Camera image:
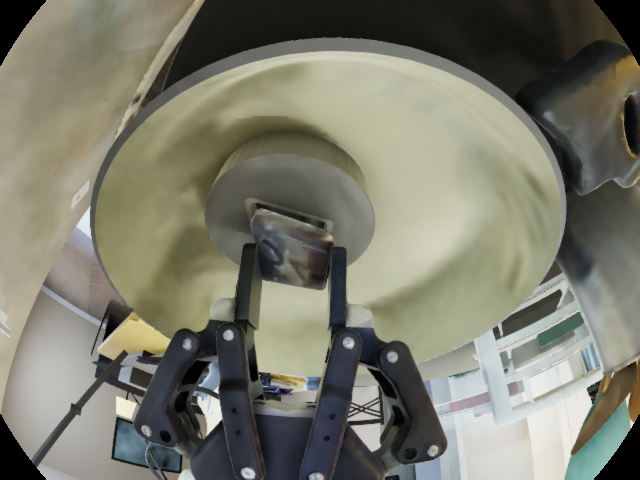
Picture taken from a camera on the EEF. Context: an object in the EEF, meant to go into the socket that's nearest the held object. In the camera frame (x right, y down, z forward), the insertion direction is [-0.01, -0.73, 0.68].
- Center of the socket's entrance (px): (287, 232)
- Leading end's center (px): (292, 243)
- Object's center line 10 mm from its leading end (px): (291, 253)
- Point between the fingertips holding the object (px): (294, 251)
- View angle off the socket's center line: 46°
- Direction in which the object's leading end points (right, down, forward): [-0.04, -0.49, 0.87]
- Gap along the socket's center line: 8.0 mm
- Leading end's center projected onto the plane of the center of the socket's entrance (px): (293, 232)
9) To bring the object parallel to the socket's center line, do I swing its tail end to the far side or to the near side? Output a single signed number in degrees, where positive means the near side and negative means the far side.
-18
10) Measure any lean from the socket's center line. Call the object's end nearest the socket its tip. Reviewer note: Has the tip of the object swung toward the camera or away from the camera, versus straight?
The tip has swung 18° away from the camera.
